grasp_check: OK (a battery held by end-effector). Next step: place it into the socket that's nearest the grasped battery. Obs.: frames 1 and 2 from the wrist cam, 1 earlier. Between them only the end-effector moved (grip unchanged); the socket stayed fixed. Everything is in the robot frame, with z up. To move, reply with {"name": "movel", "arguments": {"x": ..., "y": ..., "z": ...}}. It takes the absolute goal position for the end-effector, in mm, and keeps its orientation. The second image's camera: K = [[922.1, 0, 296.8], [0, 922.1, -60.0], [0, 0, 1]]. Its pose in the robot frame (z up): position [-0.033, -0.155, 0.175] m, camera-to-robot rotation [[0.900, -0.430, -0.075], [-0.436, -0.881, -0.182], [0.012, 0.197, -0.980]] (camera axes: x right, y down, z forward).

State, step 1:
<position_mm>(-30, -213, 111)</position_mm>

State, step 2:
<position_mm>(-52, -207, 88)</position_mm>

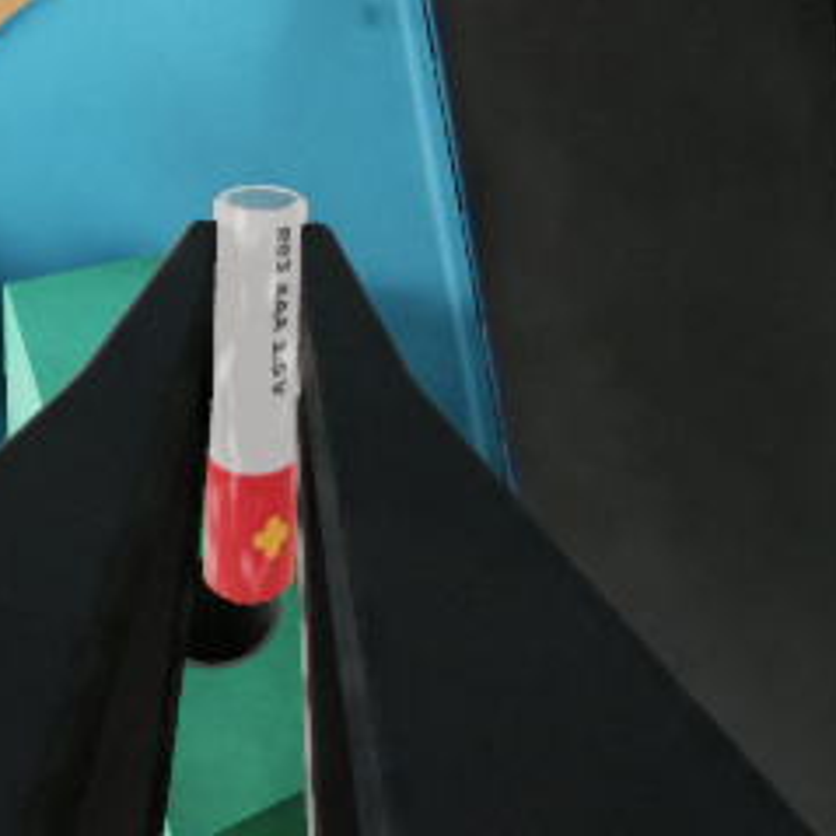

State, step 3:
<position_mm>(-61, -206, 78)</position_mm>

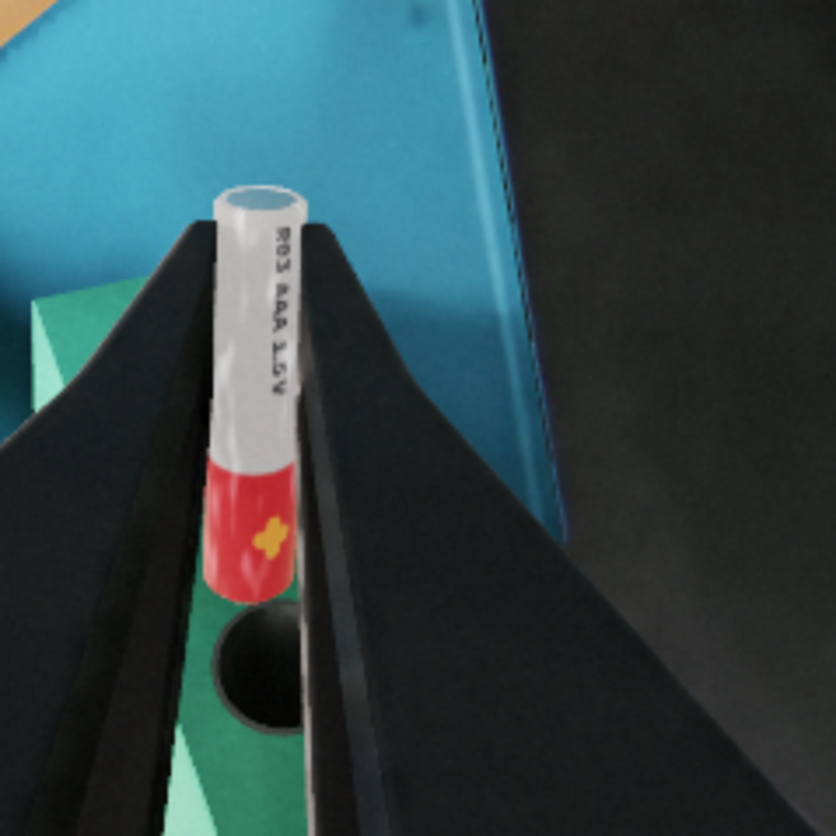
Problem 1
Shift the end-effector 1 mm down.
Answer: {"name": "movel", "arguments": {"x": -61, "y": -206, "z": 77}}
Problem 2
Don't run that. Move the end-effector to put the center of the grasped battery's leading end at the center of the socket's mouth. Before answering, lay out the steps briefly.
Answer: Now at (-61, -206, 78)
Move by (-1, -11, 0)
x: -61 - 1 = -62
y: -206 - 11 = -217
z: 78 + 0 = 78
So: {"name": "movel", "arguments": {"x": -62, "y": -217, "z": 78}}
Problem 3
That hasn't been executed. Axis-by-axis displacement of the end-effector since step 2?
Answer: (-9, 1, -10)
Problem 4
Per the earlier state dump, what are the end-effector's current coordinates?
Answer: (-61, -206, 78)
